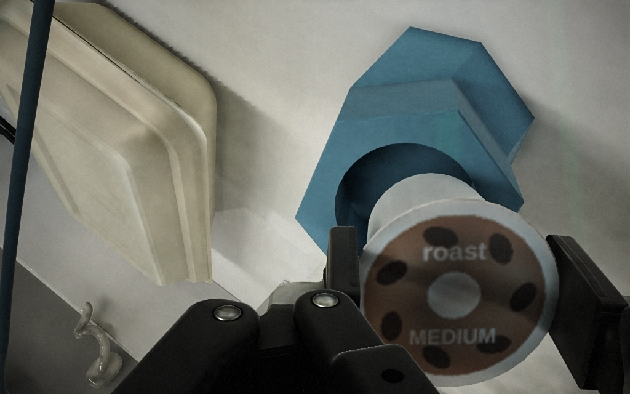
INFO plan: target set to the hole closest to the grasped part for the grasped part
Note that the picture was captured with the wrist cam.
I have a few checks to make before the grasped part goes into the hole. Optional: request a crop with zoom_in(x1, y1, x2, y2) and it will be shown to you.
zoom_in(210, 64, 540, 394)
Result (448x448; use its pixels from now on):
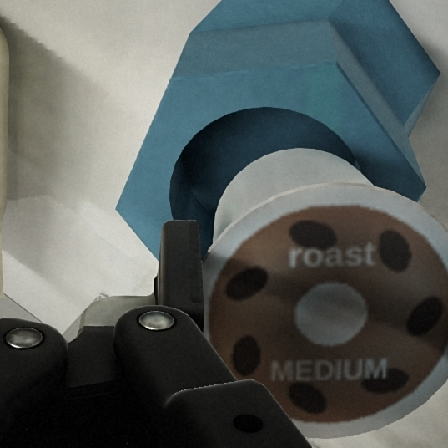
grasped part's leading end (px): [295, 224]
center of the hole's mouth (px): [265, 199]
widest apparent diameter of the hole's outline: 196 px
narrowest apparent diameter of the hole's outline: 176 px
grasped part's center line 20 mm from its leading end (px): [309, 261]
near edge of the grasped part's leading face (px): [296, 146]
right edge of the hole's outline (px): [365, 201]
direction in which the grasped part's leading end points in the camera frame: [0.02, -0.34, 0.94]
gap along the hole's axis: 4 mm
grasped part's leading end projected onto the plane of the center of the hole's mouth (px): [295, 216]
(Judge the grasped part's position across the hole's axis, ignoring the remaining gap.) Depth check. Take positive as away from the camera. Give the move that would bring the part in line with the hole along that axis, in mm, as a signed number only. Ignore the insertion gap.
-4
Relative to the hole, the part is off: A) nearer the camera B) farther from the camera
B
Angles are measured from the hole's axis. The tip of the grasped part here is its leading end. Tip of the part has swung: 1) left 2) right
1
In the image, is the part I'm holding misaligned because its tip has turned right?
No
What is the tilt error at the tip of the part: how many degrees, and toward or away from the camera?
4° away from the camera
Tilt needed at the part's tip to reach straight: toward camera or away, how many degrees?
Toward, 4°
